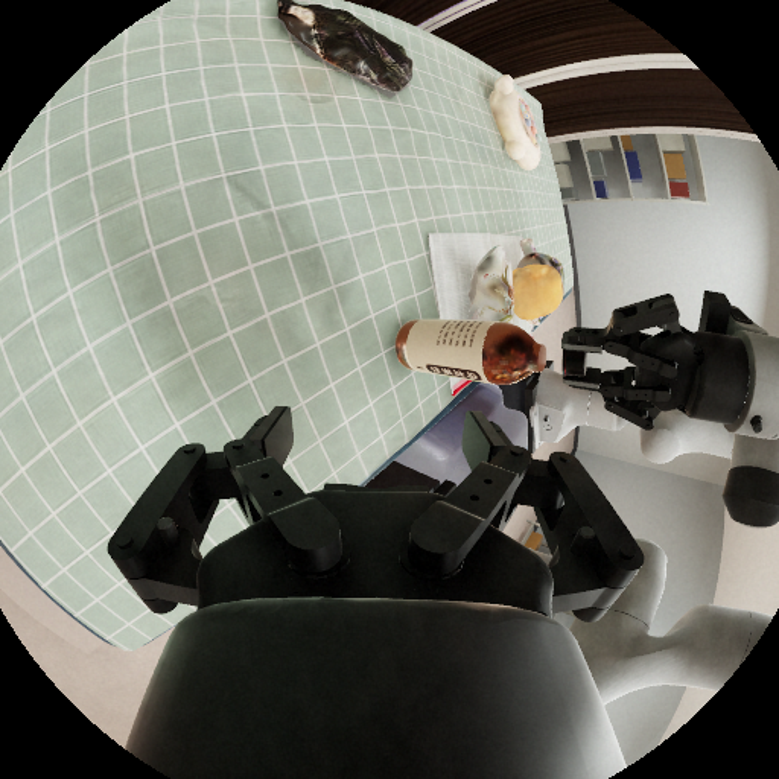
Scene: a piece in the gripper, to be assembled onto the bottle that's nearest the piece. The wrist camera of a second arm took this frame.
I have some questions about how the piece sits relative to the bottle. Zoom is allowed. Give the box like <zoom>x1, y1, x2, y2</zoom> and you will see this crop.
<zoom>490, 250, 650, 410</zoom>
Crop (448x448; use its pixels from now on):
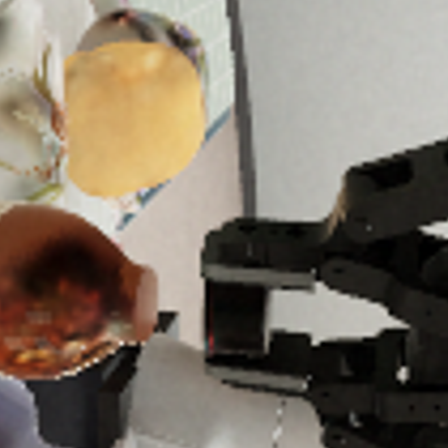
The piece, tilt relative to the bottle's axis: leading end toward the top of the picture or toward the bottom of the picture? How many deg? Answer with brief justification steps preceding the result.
Leading end at (209, 304)
20 mm back along its center line: (266, 308)
If it were straight, that would be at (265, 312)
The difference has a component of 3.3 px toward the top of the picture
At about 3.11 px/mm, that's 3.3 / 3.11 = 1.1 mm
Its back end leans asin(1.1 / 20) = 3° that way, so its leading end points toward the bottom of the picture
Answer: 3° down
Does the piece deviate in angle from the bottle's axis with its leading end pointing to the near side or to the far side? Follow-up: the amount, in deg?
7° to the near side
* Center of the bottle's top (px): (147, 305)
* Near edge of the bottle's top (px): (135, 303)
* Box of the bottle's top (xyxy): [134, 266, 159, 343]
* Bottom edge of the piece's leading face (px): (206, 355)
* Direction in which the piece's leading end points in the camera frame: [-0.76, -0.10, 0.64]
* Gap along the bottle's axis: 22.0 mm
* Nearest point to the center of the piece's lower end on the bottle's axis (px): (207, 312)
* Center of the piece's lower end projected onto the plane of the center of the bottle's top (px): (149, 296)
